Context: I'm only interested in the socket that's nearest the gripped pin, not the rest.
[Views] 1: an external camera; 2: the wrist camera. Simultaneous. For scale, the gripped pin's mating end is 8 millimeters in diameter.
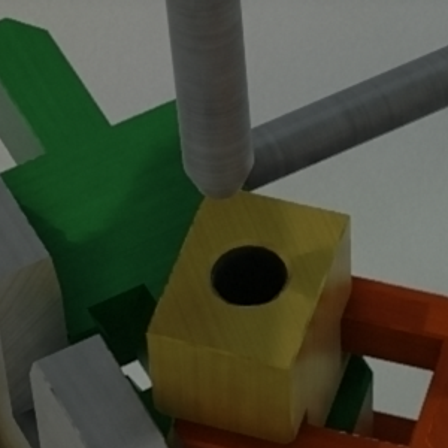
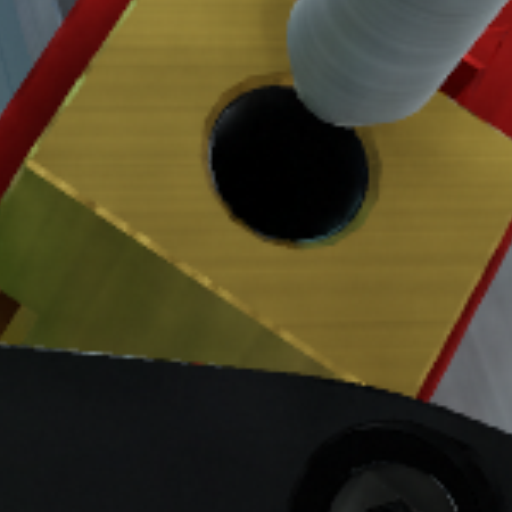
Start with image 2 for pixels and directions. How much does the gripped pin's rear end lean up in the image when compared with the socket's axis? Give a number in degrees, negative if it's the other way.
-1.5
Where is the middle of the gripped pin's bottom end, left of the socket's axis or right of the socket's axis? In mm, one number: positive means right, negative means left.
-2
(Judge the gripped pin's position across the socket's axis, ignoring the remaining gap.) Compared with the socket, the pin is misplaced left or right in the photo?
Left
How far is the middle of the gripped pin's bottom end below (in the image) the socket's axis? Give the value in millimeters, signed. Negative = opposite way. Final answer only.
2
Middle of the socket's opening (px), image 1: (248, 273)
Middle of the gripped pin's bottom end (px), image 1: (220, 183)
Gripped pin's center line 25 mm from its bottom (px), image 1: (206, 33)
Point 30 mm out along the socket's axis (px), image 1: (241, 106)
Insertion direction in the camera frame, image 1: [0.04, 0.55, 0.83]
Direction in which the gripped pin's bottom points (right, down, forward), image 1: [0.06, 0.56, 0.82]
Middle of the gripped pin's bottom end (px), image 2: (340, 80)
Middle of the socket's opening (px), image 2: (290, 161)
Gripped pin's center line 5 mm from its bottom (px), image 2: (371, 38)
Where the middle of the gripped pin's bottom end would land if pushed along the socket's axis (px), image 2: (253, 199)
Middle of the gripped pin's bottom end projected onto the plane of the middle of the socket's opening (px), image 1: (224, 263)
